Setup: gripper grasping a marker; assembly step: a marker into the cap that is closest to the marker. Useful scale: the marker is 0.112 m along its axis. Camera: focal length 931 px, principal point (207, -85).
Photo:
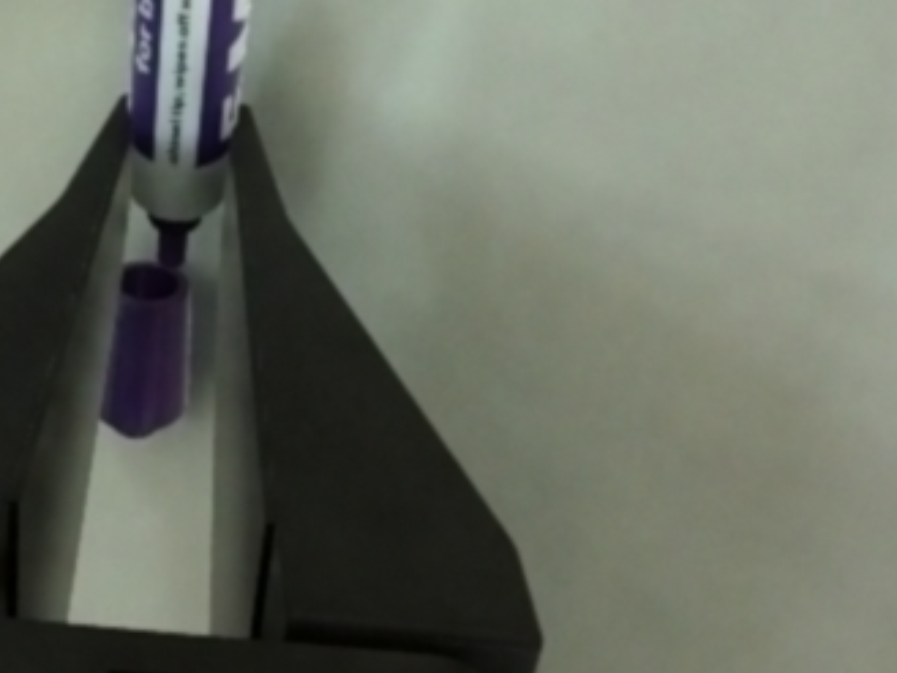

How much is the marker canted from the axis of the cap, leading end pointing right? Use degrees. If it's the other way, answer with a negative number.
0.9

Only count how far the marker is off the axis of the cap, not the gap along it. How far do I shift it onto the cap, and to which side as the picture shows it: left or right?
3.7 mm to the left

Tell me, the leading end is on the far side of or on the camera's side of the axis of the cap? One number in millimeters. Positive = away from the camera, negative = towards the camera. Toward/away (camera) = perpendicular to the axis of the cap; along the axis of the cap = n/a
-5.9

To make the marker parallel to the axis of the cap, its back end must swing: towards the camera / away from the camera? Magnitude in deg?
away, 19.5°

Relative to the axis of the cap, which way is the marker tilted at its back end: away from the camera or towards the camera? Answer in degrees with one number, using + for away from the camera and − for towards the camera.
-19.5

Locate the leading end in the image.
(170, 264)

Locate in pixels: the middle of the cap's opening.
(147, 282)

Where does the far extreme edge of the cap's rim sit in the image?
(149, 265)

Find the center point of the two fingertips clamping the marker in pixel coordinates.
(187, 131)

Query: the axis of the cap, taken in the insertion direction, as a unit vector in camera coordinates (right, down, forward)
[-0.10, 0.98, 0.17]

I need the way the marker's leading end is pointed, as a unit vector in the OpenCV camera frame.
[-0.07, 0.87, 0.49]

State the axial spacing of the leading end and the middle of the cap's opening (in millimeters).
7.4 mm

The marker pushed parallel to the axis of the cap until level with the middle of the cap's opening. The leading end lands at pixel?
(166, 303)
